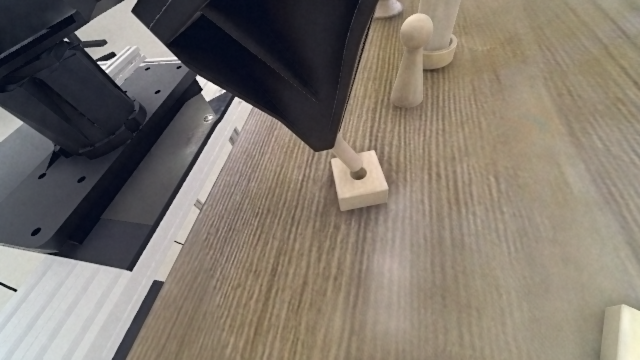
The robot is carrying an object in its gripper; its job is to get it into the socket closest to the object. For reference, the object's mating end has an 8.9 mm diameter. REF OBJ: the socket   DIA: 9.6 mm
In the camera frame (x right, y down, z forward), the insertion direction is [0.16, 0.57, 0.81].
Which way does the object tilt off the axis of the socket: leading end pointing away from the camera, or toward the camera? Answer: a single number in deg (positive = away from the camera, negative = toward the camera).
-11
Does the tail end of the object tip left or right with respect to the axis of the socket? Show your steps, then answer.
Leading end at [357, 166]
20 mm back along its center line: [336, 143]
If it were straight, that would be at [355, 142]
The difference has a component of 20.1 px left
At about 1.93 px/mm, that's 20.1 / 1.93 = 10.4 mm
Its tail end leans asin(10.4 / 20) = 31° that way, so its leading end points right
So: left
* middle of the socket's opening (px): [358, 172]
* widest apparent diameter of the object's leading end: 16 px
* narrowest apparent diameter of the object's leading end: 9 px
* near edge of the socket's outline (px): [358, 179]
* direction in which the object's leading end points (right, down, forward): [0.64, 0.58, 0.51]
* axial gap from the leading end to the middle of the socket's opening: 6.1 mm
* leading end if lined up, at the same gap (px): [357, 166]
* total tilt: 33 degrees
